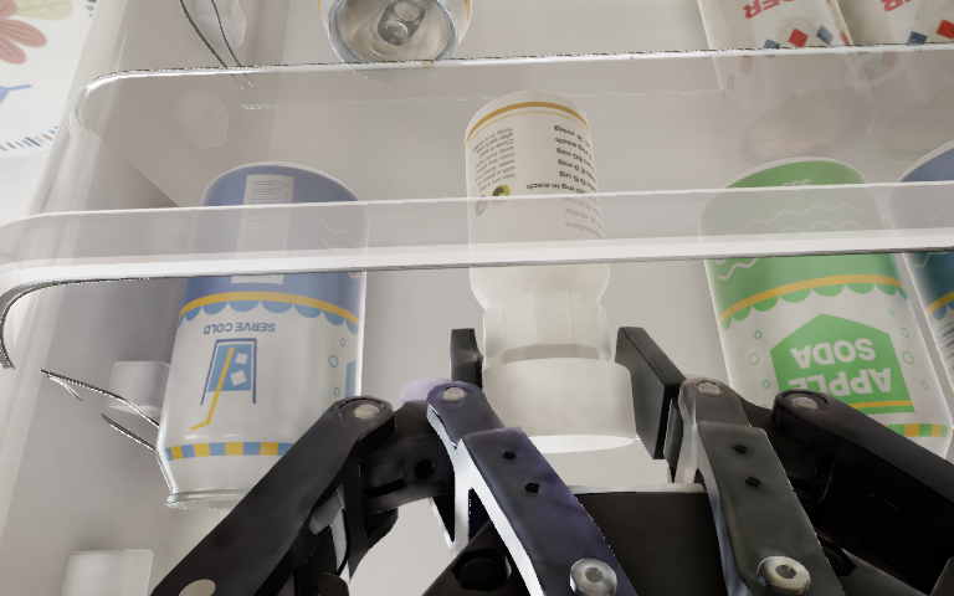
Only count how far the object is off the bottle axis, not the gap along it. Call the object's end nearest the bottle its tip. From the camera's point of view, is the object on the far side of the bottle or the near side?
The near side
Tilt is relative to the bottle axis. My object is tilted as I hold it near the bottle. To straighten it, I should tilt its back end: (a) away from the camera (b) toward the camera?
b
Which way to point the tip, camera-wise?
Away from the camera.
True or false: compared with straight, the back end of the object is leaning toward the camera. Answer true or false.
false
